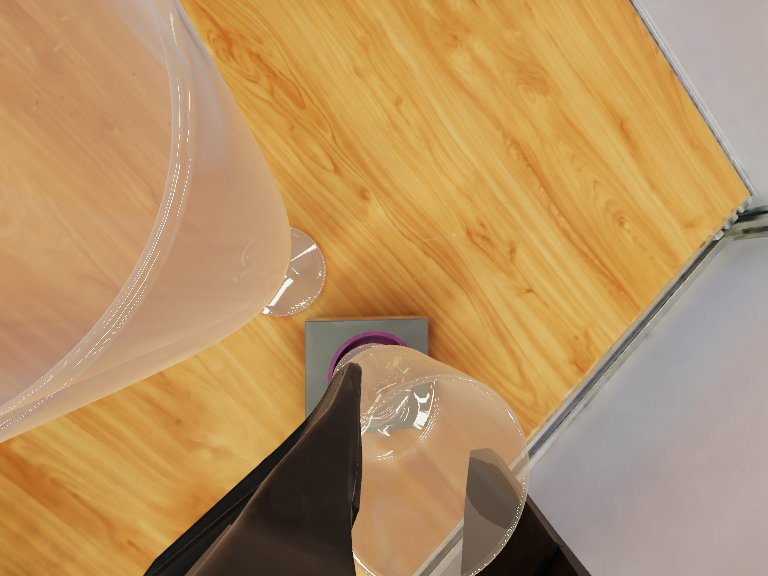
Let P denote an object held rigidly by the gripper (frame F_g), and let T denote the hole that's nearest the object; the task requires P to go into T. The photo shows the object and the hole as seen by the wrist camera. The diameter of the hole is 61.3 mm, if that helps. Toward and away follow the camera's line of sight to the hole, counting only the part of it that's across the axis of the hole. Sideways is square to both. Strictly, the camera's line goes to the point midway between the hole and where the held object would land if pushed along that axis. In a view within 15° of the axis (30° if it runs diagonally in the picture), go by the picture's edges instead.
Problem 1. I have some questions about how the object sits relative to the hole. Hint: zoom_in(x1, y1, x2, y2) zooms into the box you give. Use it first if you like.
zoom_in(200, 270, 490, 560)
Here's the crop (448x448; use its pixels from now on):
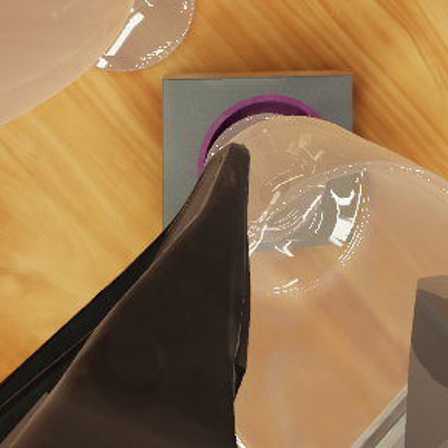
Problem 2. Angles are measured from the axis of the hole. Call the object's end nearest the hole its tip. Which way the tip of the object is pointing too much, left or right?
It points too much to the left.
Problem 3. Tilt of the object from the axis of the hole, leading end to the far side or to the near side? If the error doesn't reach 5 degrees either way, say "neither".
neither
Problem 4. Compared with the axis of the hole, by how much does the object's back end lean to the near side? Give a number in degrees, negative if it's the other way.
+2
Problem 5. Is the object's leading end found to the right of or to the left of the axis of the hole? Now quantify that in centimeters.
0.4 cm left
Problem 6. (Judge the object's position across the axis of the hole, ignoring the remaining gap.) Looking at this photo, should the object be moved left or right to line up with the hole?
It should be moved right.
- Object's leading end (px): [265, 175]
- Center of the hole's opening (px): [268, 164]
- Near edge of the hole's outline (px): [241, 108]
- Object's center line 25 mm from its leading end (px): [277, 192]
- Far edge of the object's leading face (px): [291, 230]
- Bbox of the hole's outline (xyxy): [204, 101, 329, 228]
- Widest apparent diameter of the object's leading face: 129 px
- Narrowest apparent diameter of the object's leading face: 119 px
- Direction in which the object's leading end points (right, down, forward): [-0.23, 0.05, 0.97]
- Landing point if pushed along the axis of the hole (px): [261, 167]
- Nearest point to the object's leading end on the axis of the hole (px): [272, 172]
